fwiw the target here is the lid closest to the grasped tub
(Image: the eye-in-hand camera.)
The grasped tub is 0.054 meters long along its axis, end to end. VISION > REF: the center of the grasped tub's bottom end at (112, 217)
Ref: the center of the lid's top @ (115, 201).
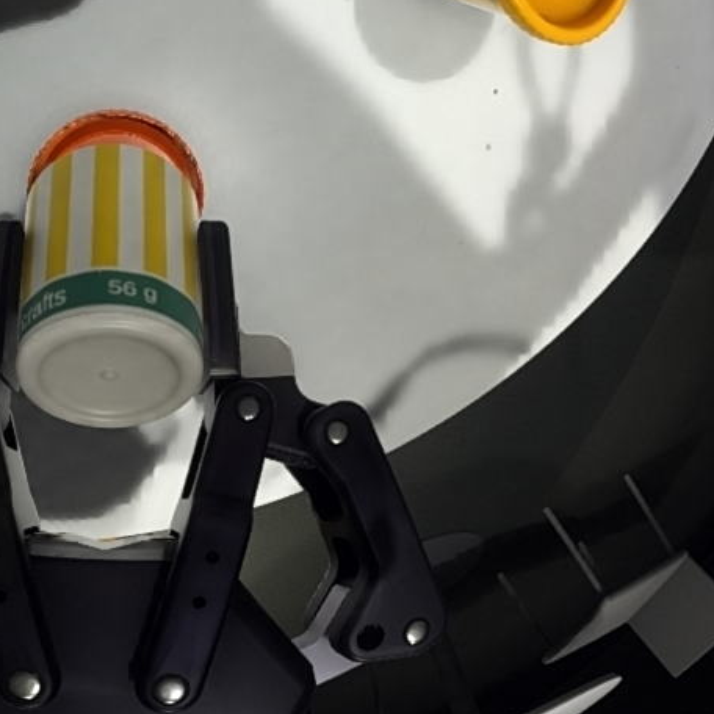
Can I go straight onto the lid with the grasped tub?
Not yet. Tilt the grasped tub's tail end 13.4° toward the camera, pivoting on its leading end. Then guide it straight on.
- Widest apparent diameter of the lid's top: 147 px
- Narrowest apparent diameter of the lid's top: 133 px
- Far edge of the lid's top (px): (113, 265)
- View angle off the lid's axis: 22.5°
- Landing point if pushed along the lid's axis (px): (112, 201)
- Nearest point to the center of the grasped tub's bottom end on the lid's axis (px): (115, 217)
